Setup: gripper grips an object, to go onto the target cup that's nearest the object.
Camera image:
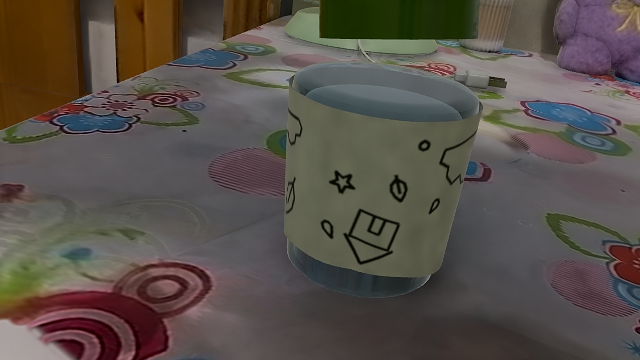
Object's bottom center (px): [397, 37]
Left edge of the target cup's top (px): [298, 68]
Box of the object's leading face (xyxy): [319, 36, 477, 39]
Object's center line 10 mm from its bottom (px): [398, 6]
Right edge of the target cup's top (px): [478, 94]
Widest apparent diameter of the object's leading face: 158 px
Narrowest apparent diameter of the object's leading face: 4 px
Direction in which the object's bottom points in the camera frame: [0.00, 0.97, 0.26]
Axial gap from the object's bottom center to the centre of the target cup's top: 1.6 cm
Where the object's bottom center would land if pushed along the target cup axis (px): [389, 84]
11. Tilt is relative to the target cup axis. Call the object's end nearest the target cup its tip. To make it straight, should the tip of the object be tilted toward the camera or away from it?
The tip should be tilted 8° away from the camera.
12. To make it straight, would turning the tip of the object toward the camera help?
No
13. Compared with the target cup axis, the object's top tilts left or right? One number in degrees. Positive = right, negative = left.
-7
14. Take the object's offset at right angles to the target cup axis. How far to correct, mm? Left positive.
1 mm
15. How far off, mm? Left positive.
-1 mm
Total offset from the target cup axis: 0.4 cm
